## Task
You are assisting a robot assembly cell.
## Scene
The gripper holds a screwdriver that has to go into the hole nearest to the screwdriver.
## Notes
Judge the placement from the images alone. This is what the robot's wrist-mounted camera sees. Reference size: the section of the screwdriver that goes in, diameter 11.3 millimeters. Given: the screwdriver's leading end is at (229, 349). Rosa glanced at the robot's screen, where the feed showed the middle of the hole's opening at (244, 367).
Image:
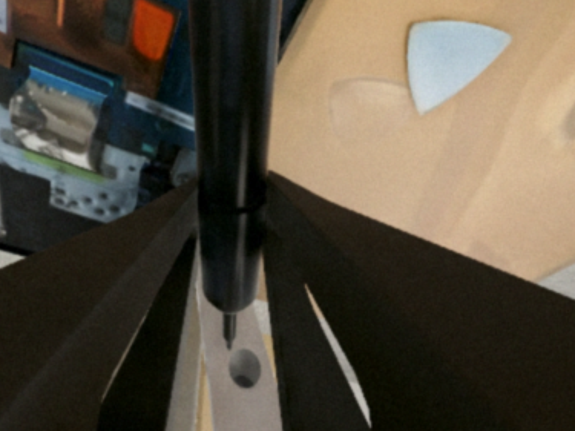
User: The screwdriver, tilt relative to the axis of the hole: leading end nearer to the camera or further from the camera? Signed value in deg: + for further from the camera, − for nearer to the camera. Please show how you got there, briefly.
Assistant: If it were straight, the screwdriver would be seen about 21° from end-on
It's seen about 27° from end-on
Its rear end leans 27 - 21 = 6° further from the camera, so its leading end points nearer to the camera
Answer: -6
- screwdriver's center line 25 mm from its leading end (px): (229, 308)
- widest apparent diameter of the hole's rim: 40 px
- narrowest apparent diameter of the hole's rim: 32 px
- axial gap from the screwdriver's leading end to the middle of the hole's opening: 16.9 mm
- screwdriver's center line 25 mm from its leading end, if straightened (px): (230, 317)
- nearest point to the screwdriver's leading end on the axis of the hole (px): (246, 350)
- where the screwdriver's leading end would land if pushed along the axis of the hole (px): (228, 367)
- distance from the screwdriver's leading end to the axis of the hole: 6.9 mm
